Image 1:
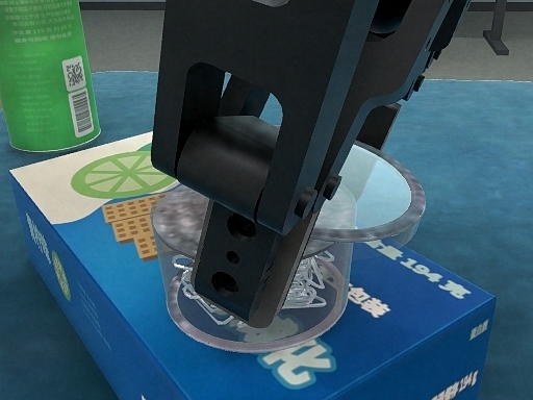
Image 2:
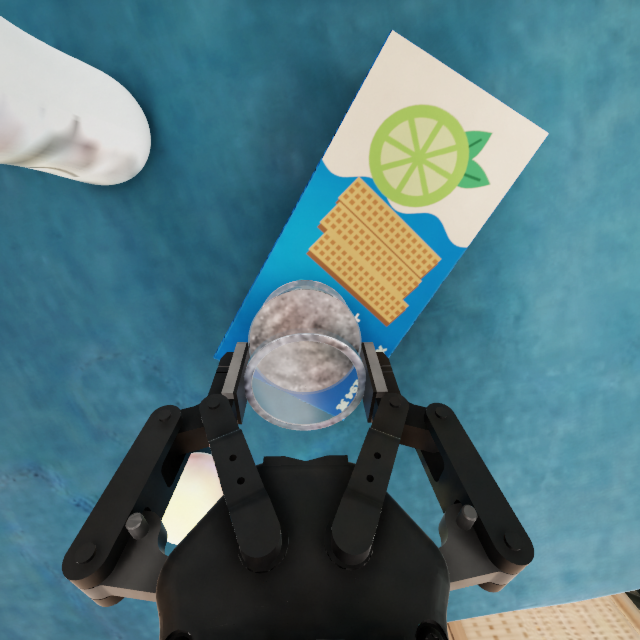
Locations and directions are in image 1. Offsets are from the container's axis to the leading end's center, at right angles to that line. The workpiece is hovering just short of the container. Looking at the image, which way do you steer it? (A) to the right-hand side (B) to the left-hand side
B
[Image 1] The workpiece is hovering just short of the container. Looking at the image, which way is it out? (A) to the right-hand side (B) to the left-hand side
A
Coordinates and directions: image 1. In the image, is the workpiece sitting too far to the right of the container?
Yes
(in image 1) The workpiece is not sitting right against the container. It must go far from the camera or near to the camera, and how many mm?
Far from the camera, by 6.4 mm.
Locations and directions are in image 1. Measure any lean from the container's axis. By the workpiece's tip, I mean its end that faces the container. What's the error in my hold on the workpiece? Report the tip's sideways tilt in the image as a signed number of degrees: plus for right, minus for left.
-10°
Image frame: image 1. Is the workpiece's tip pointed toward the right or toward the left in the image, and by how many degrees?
Toward the left, 10°
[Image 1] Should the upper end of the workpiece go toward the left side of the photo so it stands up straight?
Yes
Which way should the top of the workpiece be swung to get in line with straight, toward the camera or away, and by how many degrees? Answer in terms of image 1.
Away from the camera, 3°
